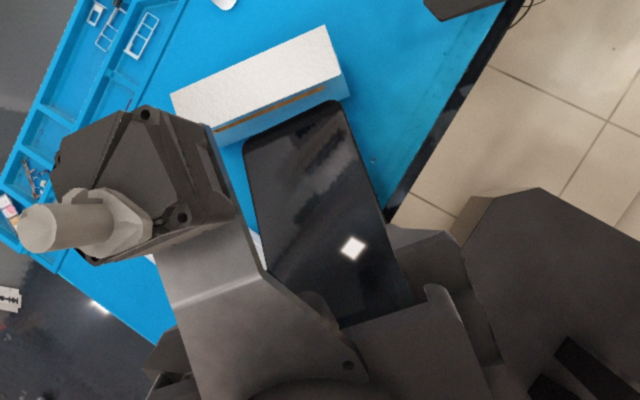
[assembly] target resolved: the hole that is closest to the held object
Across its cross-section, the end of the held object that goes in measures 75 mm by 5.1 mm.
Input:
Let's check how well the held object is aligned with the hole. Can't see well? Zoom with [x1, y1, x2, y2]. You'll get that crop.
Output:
[100, 0, 450, 350]
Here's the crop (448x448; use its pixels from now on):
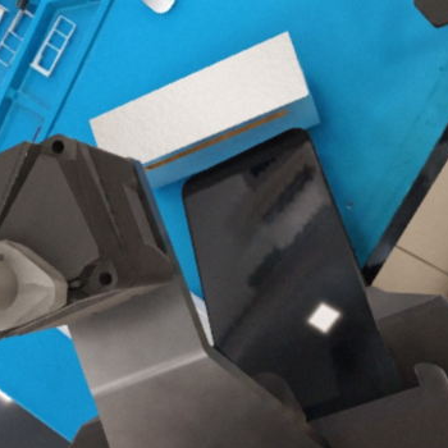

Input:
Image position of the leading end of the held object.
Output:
(241, 154)

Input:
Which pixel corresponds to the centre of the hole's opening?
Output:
(212, 142)

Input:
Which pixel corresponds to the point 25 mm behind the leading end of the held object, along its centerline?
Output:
(252, 193)

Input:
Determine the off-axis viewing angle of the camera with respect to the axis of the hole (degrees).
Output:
72

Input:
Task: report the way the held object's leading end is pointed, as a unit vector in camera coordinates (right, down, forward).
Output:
[-0.26, -0.88, 0.39]

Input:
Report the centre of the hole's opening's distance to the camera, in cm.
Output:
23.7 cm

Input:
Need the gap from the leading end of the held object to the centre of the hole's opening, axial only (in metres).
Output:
0.0087

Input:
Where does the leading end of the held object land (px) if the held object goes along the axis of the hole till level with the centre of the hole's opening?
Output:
(236, 138)

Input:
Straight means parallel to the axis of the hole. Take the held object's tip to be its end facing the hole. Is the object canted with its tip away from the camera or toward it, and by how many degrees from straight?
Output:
Tip away from the camera, 21°

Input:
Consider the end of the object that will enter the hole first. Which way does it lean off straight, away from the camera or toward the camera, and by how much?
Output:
Away from the camera, 21°

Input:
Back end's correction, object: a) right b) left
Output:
a

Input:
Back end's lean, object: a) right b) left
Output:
b

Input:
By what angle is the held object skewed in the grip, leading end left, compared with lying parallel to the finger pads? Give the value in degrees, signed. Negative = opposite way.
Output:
-1

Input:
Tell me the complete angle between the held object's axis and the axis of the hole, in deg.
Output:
21

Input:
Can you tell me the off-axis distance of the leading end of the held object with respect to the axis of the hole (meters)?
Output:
0.0143
